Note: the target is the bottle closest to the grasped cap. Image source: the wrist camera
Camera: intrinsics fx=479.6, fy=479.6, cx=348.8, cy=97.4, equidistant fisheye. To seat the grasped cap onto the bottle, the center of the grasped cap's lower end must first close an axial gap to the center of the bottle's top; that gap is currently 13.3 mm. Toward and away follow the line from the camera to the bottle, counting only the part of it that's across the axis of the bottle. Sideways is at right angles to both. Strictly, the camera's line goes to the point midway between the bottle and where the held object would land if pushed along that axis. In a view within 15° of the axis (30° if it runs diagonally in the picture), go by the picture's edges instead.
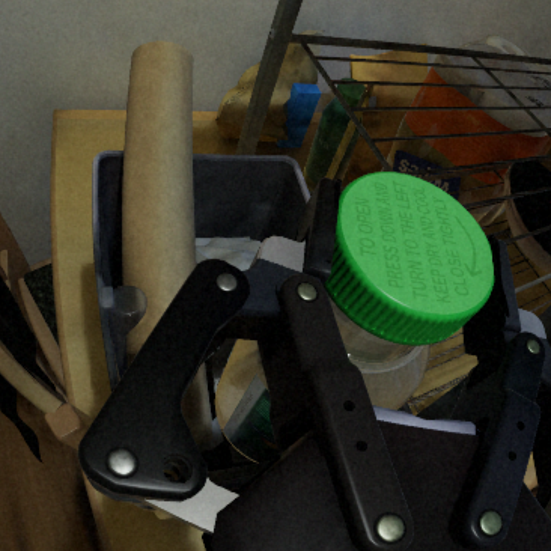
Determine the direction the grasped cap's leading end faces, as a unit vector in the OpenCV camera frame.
[-0.40, 0.75, 0.52]
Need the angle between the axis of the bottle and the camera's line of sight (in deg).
42
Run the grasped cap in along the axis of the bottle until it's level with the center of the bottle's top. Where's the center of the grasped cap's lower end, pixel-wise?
(381, 287)
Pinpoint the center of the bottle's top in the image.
(382, 282)
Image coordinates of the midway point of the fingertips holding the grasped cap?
(407, 221)
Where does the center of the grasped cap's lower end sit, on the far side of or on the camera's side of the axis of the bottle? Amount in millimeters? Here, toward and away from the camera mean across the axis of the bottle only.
2.2 mm to the camera's side
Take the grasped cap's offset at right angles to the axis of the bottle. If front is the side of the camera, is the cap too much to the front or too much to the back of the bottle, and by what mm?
Too much to the front, 2.2 mm.
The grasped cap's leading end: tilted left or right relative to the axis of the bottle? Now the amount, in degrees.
4 deg left
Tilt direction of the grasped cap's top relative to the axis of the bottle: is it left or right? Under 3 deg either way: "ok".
right
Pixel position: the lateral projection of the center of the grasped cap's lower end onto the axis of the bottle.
(397, 261)
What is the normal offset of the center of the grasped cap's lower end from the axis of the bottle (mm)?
2.3
